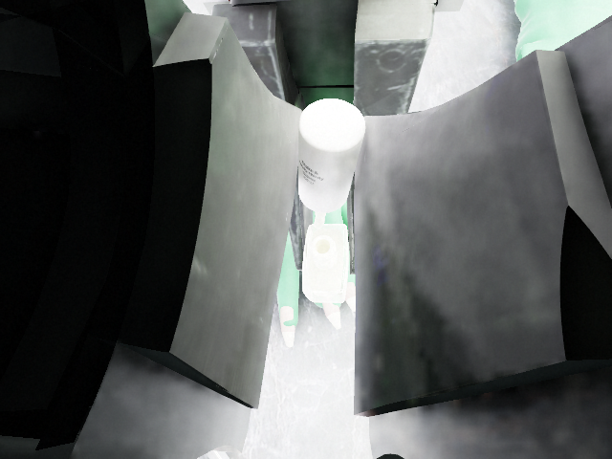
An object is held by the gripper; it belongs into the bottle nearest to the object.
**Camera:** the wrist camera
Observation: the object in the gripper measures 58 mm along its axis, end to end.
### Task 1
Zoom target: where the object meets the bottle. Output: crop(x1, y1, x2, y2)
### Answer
crop(260, 190, 360, 290)
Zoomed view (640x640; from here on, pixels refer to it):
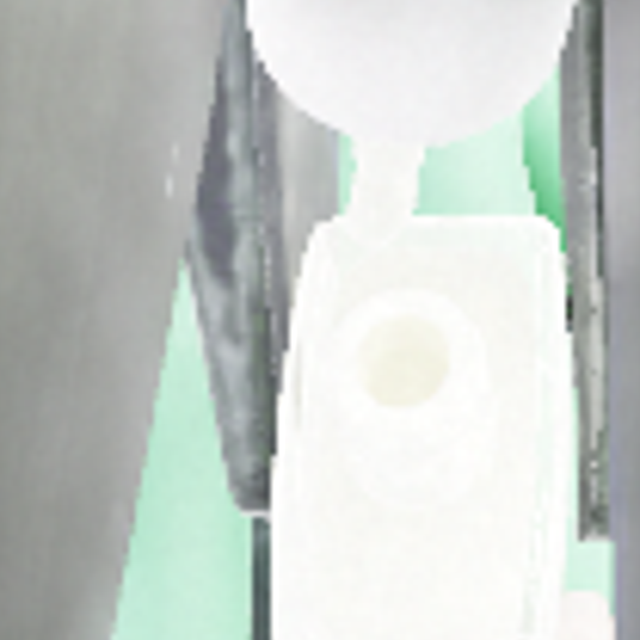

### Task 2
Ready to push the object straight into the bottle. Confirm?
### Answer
No. Tilt the object's tail end 7° left, pivoting on its leading end. Then guide it straight in.
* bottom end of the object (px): (377, 232)
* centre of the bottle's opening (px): (402, 359)
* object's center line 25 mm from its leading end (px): (404, 24)
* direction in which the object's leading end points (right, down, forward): [-0.02, 0.40, 0.92]
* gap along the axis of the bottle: 21 mm
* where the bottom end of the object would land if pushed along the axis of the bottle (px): (403, 363)
